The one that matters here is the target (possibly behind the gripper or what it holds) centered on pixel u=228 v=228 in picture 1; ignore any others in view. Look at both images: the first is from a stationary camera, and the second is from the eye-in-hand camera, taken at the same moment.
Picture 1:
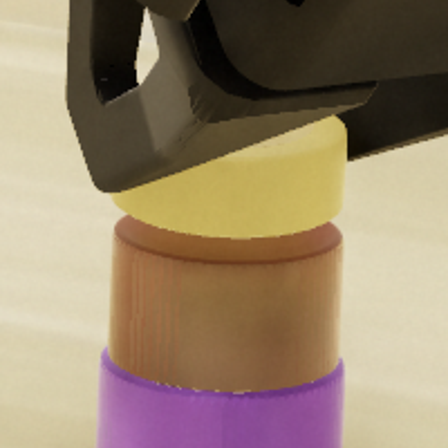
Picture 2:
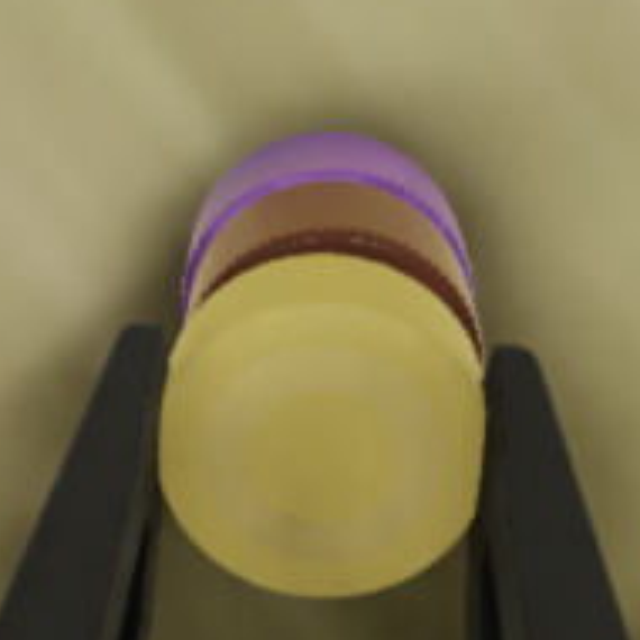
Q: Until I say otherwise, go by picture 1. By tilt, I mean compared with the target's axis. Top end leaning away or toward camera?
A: toward

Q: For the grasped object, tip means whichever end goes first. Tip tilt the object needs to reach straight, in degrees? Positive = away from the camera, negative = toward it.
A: -3.6°

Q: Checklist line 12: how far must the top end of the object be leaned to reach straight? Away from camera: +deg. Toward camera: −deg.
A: 3.6°

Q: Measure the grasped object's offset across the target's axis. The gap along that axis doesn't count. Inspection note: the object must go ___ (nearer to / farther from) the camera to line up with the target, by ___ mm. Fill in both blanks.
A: Farther from, 0.9 mm
